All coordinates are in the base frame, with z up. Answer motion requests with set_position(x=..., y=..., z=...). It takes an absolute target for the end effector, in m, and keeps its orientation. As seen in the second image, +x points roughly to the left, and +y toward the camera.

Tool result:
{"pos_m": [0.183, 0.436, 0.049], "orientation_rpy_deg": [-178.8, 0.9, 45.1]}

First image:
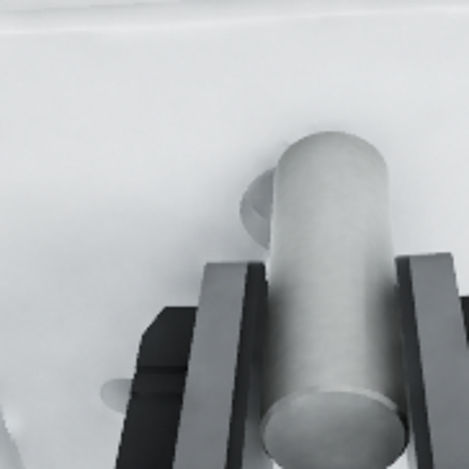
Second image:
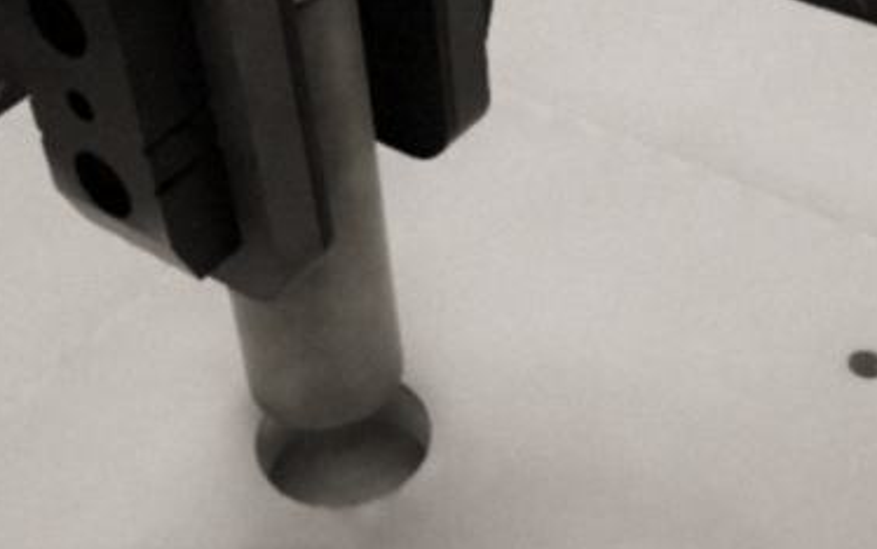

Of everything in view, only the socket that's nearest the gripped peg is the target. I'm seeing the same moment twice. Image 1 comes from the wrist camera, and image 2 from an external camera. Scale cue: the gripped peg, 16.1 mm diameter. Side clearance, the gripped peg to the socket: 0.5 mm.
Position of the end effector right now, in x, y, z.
[0.183, 0.436, 0.049]

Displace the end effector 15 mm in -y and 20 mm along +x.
set_position(x=0.203, y=0.421, z=0.049)

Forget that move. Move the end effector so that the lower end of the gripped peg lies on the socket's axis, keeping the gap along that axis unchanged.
set_position(x=0.182, y=0.444, z=0.049)
